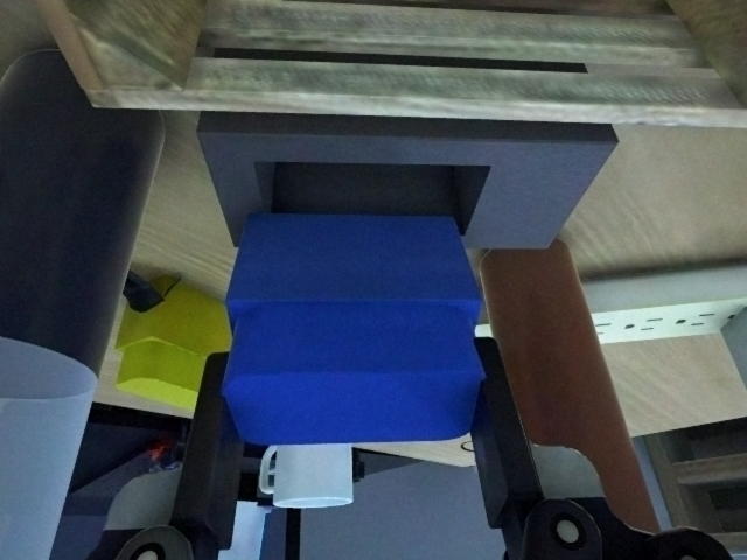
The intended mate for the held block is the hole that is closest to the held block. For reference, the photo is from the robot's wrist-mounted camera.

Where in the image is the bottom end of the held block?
(351,255)
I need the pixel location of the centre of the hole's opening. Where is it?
(371,203)
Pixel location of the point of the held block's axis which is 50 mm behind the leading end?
(357,381)
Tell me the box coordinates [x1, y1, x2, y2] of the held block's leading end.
[247, 213, 454, 291]
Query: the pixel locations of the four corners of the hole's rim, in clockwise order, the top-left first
(253,161), (491,165), (464,236), (268,234)
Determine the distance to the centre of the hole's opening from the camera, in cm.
13.8 cm
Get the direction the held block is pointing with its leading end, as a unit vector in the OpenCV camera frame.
[-0.06, -0.65, 0.76]
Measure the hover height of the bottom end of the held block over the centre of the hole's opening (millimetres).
5.5 mm
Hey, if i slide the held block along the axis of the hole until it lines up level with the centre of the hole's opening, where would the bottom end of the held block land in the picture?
(351,241)
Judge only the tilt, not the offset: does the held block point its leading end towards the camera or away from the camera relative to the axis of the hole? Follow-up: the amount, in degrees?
Away, 18°
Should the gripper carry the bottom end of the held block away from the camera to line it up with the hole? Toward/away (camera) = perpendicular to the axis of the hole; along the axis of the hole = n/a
No
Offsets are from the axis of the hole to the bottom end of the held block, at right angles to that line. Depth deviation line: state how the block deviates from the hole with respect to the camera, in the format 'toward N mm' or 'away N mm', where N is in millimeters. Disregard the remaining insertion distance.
away 18.9 mm
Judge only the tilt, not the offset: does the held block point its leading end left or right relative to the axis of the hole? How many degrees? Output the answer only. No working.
Left, 1°
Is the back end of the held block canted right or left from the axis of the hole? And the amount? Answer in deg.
Right, 1°
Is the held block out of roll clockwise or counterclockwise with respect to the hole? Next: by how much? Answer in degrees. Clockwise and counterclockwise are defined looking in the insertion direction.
Clockwise, 1°
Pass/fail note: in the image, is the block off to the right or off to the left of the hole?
Off to the left
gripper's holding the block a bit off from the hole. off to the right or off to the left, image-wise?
to the left
